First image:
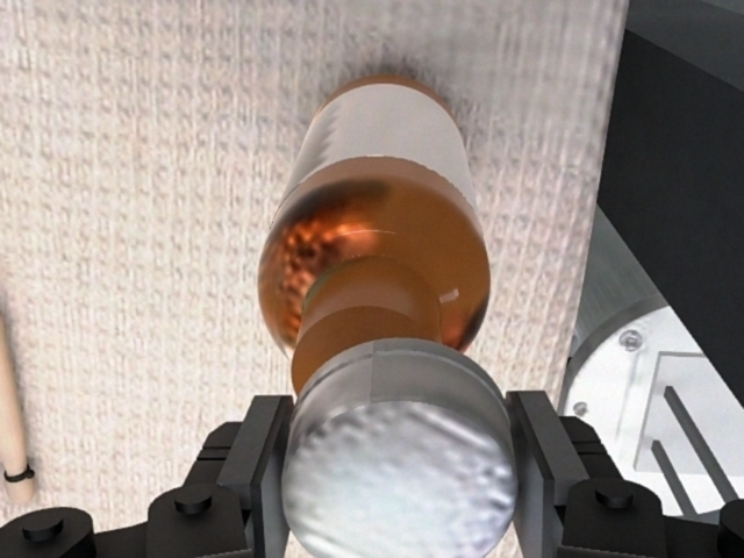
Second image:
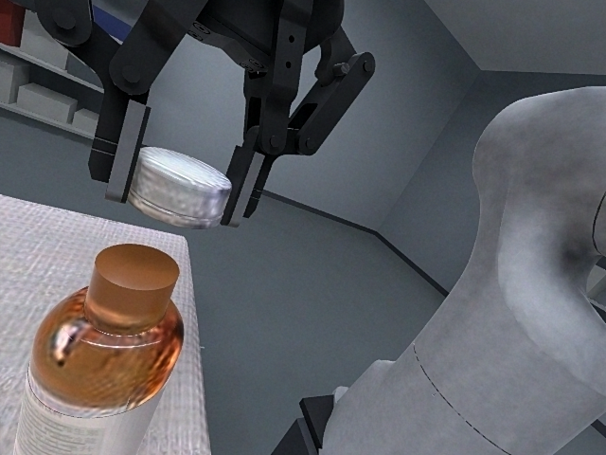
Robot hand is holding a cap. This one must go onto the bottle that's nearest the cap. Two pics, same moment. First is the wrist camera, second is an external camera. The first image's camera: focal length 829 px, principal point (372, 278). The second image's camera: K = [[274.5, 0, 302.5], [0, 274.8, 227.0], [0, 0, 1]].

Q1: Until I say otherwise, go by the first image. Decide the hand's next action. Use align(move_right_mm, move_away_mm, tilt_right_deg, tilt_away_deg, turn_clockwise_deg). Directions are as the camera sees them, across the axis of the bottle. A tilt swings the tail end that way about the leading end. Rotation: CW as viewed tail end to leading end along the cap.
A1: align(-6.5, 5.9, 0, 0, 0)
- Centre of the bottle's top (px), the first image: (367, 374)
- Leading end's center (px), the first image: (400, 433)
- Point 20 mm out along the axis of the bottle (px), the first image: (366, 426)
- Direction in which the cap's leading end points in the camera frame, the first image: [0.01, -0.41, 0.91]
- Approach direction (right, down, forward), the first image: [0.01, -0.42, 0.91]
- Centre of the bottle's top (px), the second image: (140, 265)
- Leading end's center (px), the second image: (176, 205)
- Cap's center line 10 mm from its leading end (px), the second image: (183, 185)
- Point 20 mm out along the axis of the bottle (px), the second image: (153, 228)
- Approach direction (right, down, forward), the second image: [-0.46, 0.84, 0.30]
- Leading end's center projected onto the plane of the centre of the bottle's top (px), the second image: (156, 259)
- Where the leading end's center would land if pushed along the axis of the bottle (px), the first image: (396, 351)
